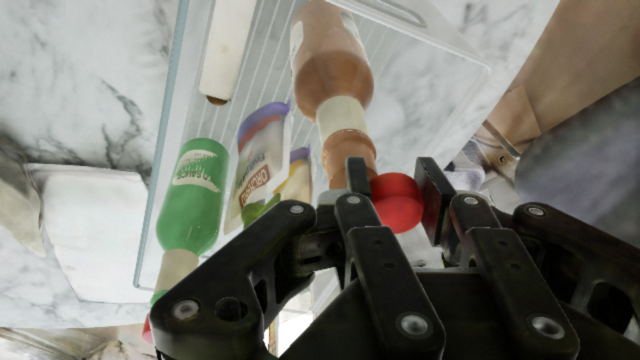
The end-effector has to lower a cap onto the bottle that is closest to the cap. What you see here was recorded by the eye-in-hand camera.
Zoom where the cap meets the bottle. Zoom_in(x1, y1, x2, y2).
zoom_in(300, 50, 500, 250)
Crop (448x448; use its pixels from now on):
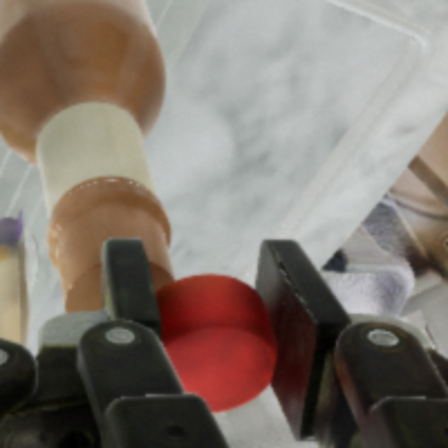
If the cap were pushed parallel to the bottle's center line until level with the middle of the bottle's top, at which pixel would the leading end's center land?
(192,293)
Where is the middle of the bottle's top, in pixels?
(121,302)
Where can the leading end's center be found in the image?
(200,323)
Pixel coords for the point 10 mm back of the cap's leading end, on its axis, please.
(207,362)
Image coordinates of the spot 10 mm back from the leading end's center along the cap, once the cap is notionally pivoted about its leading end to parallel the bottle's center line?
(211,361)
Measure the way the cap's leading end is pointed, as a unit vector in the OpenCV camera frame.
[0.01, -0.68, 0.73]
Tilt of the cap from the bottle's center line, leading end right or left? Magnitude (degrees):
4 deg right
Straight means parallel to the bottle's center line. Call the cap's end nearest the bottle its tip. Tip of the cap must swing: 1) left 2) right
1
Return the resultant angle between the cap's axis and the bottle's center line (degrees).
4
